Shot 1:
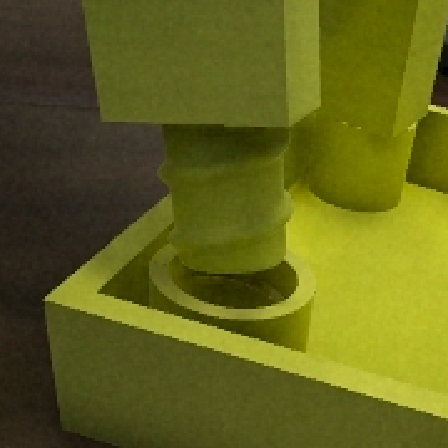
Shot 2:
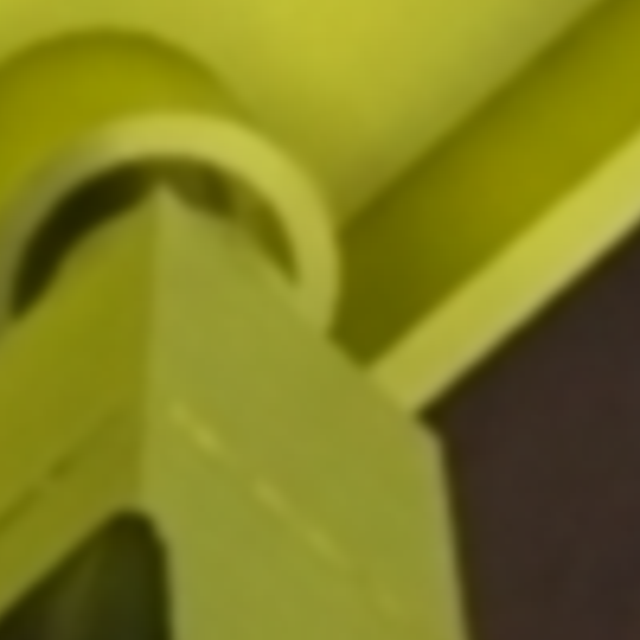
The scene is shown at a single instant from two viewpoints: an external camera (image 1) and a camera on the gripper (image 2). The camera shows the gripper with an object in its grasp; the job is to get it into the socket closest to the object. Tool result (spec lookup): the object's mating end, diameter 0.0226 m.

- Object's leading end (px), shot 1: (233, 257)
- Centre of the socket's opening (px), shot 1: (234, 273)
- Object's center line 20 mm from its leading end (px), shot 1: (223, 145)
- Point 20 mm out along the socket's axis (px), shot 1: (240, 173)
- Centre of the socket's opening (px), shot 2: (155, 295)
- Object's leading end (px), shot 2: (167, 318)
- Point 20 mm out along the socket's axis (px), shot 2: (213, 382)
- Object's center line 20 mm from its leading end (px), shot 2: (162, 414)
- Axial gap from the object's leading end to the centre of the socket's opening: 4 mm
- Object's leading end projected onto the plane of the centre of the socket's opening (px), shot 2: (157, 302)
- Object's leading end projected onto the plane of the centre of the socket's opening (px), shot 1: (232, 274)

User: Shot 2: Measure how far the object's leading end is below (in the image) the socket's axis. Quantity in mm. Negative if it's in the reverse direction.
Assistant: +1

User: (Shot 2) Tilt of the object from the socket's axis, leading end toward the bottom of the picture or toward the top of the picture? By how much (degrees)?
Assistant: Up, 1°

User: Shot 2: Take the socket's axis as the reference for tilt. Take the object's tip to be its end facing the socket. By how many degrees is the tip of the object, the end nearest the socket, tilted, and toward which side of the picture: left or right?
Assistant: 15° to the right

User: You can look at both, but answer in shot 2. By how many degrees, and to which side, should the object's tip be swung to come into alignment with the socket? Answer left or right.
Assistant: 15 degrees, left

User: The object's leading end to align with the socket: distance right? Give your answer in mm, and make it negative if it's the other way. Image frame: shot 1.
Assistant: +1
